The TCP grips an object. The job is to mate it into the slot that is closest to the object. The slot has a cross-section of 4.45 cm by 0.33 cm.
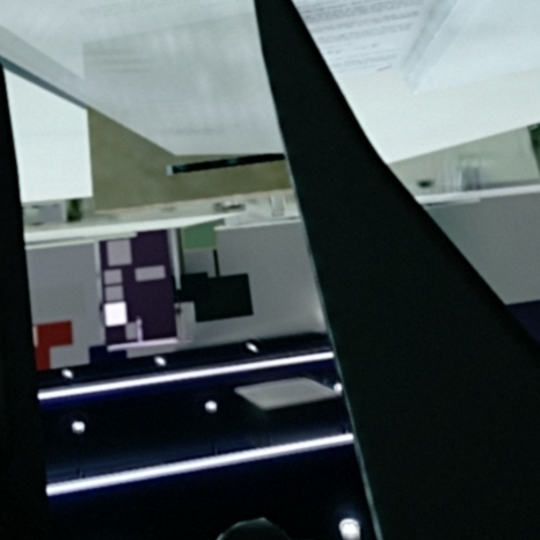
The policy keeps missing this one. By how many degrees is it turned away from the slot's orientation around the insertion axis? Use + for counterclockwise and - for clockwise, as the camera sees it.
-6°
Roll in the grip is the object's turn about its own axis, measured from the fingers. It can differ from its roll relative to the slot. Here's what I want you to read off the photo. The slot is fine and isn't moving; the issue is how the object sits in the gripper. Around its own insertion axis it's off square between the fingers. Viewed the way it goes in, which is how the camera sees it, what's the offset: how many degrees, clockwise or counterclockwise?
7 degrees clockwise
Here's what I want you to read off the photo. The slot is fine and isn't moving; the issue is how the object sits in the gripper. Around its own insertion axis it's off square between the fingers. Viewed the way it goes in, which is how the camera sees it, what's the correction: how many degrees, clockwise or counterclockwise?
7 degrees counterclockwise
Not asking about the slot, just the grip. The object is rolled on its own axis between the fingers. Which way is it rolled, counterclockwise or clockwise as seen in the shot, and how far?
Clockwise, 7°
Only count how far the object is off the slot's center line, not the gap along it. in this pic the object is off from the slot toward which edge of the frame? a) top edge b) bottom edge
a
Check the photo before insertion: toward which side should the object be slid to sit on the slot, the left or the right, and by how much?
The left, 1.9 mm
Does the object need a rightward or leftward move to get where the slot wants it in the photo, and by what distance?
Leftward, 1.9 mm
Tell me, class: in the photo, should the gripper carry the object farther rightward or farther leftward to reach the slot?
It should carry it farther leftward.
